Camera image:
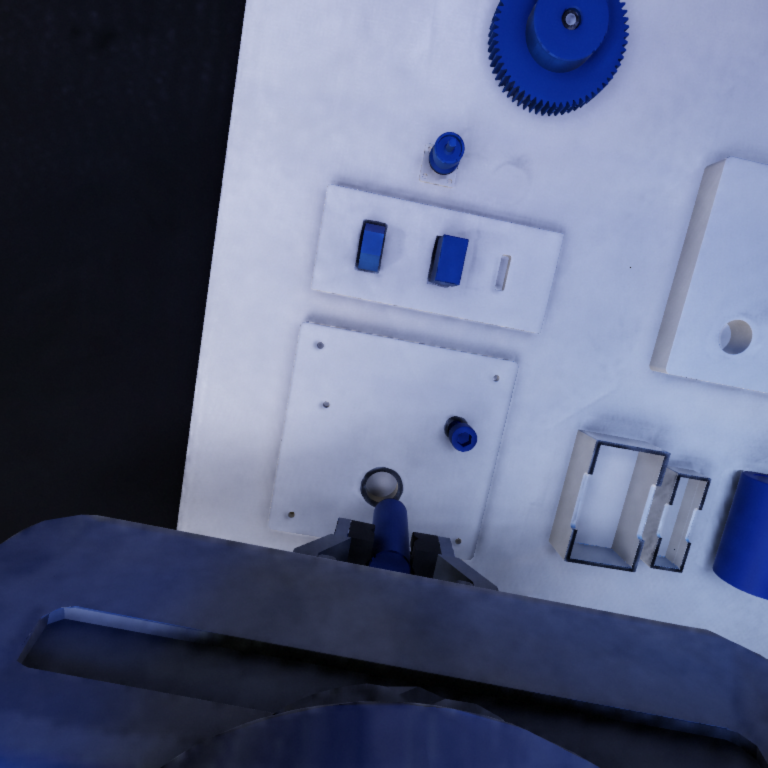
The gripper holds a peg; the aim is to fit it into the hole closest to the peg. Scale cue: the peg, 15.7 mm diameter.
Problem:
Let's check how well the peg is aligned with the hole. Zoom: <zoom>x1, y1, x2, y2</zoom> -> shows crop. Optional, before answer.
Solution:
<zoom>310, 450, 460, 600</zoom>
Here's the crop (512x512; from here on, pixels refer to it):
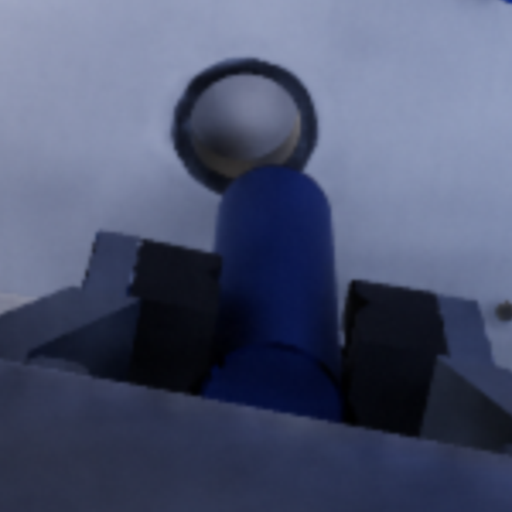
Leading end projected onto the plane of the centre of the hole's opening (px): (263, 139)
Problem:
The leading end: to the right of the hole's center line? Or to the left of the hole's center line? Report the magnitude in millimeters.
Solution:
2.6 mm right
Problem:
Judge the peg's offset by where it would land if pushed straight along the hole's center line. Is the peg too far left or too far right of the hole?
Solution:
right
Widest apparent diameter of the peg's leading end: 115 px
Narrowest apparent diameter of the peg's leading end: 109 px
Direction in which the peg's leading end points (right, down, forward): [0.02, -0.14, 0.99]
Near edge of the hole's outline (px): (238, 74)
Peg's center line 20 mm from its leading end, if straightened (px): (283, 289)
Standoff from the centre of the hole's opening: 27.3 mm
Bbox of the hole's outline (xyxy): [189, 74, 300, 180]
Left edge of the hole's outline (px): (188, 134)
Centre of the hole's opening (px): (245, 127)
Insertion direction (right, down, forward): [-0.05, -0.16, 0.99]
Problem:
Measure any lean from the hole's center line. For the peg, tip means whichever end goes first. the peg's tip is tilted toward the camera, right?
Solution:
no
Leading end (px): (274, 218)
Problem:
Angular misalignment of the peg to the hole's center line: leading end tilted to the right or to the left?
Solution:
Right
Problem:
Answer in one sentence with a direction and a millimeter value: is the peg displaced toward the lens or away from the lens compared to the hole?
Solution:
It is displaced 2.3 mm away from the lens.
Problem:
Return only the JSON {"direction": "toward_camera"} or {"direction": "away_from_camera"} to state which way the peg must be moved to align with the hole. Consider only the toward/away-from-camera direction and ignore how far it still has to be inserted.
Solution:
{"direction": "toward_camera"}
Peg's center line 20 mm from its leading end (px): (273, 285)
